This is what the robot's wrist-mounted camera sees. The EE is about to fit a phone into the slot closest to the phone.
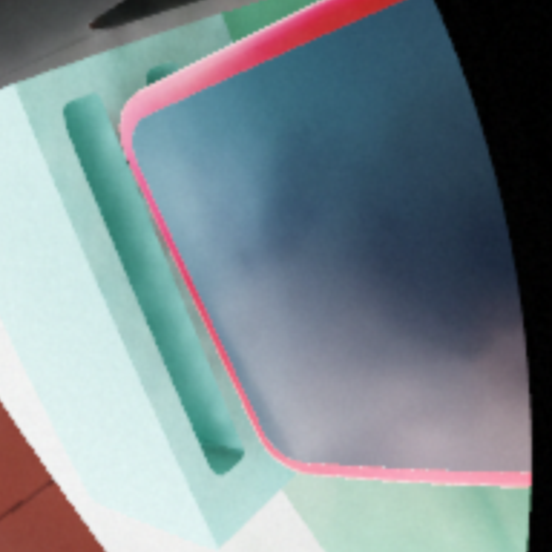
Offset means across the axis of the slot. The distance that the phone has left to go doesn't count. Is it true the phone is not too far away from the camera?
No
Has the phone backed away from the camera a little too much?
Yes
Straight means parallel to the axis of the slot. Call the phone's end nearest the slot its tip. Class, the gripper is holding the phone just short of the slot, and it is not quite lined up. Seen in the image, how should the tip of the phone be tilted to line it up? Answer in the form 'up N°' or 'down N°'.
up 6°
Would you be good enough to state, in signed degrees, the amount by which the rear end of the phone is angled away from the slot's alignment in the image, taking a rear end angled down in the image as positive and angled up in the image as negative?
-6°
